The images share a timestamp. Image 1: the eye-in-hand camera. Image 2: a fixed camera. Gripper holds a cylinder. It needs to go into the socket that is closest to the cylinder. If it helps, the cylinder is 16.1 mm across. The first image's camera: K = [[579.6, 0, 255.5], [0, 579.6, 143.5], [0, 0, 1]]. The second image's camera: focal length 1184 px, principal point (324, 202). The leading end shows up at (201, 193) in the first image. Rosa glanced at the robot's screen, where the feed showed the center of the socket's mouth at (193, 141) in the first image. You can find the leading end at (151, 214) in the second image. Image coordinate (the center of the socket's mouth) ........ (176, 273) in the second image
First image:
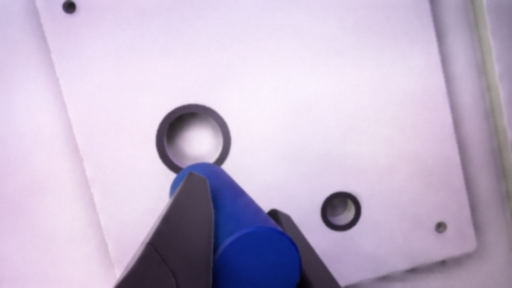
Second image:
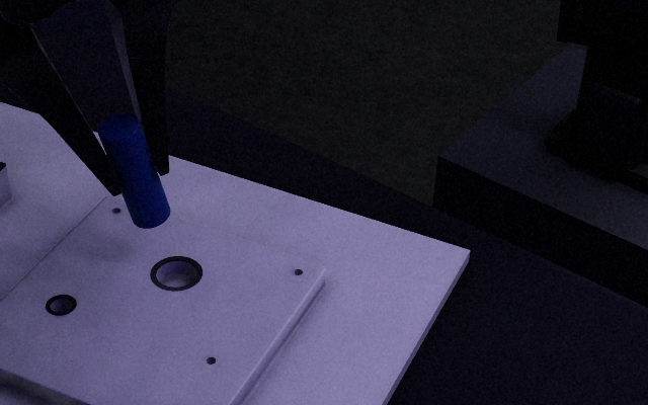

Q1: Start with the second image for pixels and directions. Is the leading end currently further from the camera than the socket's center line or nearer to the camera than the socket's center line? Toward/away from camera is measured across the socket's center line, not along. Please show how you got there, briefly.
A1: Leading end at (151, 214), socket at (176, 273)
Gap along the axis ≈ 28.5 mm
Pushed straight in, it lands at (155, 267)
Its miss has a component of 7.9 px further from the camera
Scale that way ≈ 1.58 px/mm
Offset = 7.9 / 1.58 = 5.0 mm
Answer: further
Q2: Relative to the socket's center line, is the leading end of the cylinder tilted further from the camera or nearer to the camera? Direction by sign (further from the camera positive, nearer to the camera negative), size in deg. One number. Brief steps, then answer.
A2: Leading end at (151, 214)
30 mm back along its center line: (131, 162)
If it were straight, that would be at (146, 155)
The difference has a component of 4.3 px nearer to the camera
At about 1.52 px/mm, that's 4.3 / 1.52 = 2.8 mm
Its back end leans asin(2.8 / 30) = 5° that way, so its leading end points further from the camera
Answer: +5
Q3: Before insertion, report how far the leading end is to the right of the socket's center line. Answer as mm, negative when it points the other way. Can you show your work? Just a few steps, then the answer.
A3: Leading end at (151, 214), socket at (176, 273)
Gap along the axis ≈ 28.5 mm
Pushed straight in, it lands at (155, 267)
Its miss has a component of 20.2 px to the left
Scale that way ≈ 2.39 px/mm
Offset = 20.2 / 2.39 = 8.5 mm
Answer: -8.5
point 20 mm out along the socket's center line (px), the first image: (190, 151)
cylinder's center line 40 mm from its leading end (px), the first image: (243, 253)
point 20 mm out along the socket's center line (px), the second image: (174, 237)
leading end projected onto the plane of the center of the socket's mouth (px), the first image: (203, 172)
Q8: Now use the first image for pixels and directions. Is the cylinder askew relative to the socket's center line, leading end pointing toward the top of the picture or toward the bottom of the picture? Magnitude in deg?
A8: up, 4 deg
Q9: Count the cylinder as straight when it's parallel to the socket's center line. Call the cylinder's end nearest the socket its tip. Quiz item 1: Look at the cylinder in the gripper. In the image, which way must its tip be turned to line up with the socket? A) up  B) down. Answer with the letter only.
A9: B
